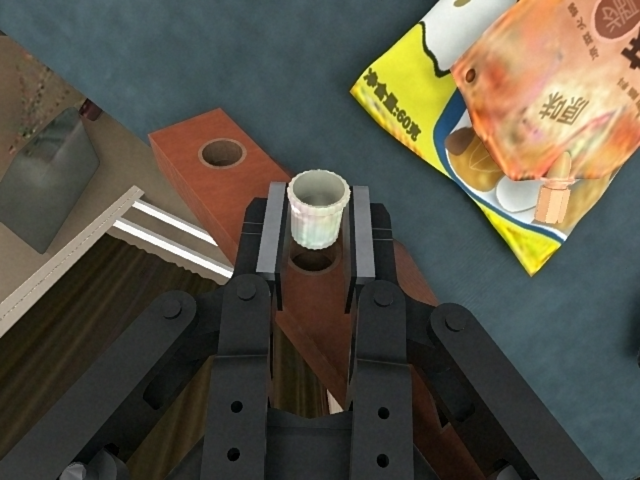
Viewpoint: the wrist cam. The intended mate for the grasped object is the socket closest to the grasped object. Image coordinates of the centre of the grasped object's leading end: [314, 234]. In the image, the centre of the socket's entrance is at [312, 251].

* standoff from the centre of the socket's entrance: 12 mm
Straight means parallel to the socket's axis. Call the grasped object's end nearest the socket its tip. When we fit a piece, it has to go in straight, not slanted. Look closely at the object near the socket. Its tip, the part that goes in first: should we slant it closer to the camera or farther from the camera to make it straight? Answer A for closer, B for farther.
B
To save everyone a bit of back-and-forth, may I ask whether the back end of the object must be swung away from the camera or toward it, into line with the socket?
Toward
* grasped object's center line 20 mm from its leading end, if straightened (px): [316, 195]
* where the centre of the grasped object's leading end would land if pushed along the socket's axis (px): [313, 255]
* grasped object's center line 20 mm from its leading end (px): [316, 192]
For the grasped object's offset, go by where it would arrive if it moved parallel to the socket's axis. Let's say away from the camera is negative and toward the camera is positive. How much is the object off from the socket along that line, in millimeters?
+2 mm
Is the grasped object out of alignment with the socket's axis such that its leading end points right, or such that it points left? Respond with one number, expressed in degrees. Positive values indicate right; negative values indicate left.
0
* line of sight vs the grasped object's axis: 42°
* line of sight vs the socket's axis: 37°
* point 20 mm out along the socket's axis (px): [314, 216]
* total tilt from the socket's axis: 4°
